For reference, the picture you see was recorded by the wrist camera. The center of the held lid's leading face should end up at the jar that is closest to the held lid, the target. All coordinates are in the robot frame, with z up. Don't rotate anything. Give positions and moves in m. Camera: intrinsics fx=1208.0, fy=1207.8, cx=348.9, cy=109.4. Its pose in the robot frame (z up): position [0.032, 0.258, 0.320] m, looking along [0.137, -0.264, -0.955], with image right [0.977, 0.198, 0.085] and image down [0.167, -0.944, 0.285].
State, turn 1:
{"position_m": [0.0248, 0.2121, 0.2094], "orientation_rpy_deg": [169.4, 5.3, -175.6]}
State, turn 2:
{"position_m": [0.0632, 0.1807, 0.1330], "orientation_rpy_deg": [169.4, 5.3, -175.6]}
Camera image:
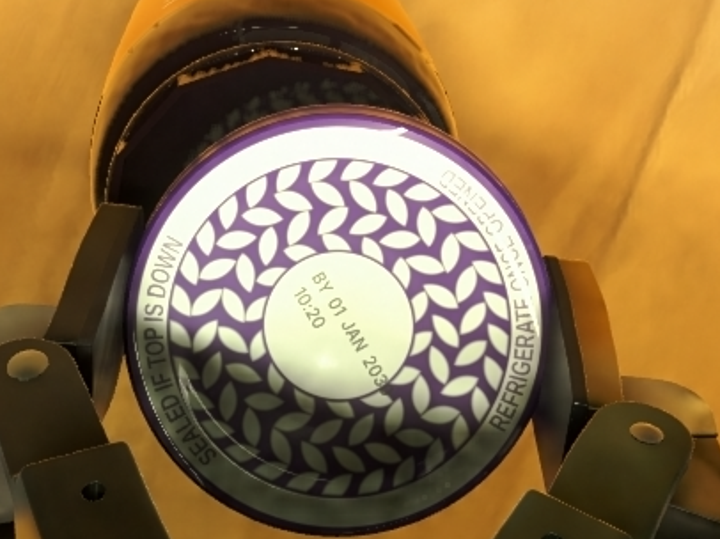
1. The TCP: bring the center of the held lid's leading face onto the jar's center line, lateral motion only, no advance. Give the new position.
[0.0533, 0.1872, 0.1330]

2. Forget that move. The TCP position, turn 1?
[0.0248, 0.2121, 0.2094]

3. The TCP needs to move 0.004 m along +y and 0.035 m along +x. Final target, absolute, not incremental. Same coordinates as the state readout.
[0.0982, 0.1847, 0.1330]
